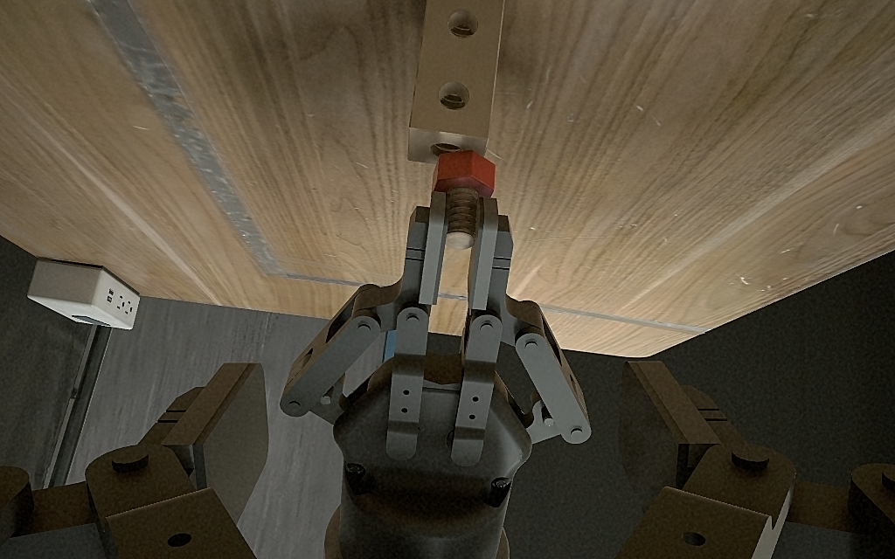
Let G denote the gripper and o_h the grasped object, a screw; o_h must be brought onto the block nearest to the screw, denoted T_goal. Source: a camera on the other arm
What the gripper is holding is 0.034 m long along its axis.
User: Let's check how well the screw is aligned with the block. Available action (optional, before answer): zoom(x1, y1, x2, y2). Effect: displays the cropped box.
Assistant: zoom(340, 110, 540, 310)
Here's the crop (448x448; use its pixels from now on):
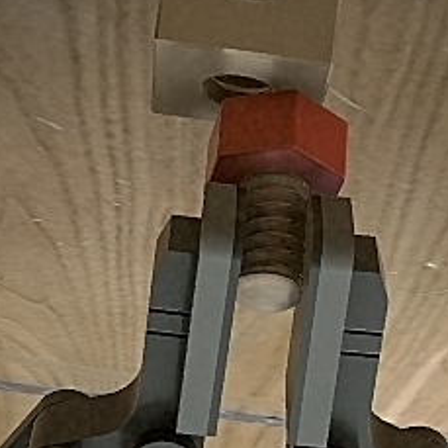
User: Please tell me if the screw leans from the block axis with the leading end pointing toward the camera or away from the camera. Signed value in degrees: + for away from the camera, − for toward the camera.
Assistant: 14
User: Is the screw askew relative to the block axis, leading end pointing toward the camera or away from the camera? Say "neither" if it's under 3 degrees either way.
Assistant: away
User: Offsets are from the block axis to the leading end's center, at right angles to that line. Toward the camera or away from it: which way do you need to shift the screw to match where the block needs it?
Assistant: Toward
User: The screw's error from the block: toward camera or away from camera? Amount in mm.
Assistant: Away from camera, 4.9 mm.
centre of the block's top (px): [237, 91]
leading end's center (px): [277, 130]
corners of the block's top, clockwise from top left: [152, 41], [335, 66], [315, 136], [149, 115]
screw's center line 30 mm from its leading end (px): [267, 278]
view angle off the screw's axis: 53 degrees
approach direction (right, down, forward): [0.11, -0.96, 0.25]
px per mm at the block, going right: 5.8
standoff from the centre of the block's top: 4.2 mm
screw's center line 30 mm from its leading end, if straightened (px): [259, 295]
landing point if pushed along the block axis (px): [280, 108]
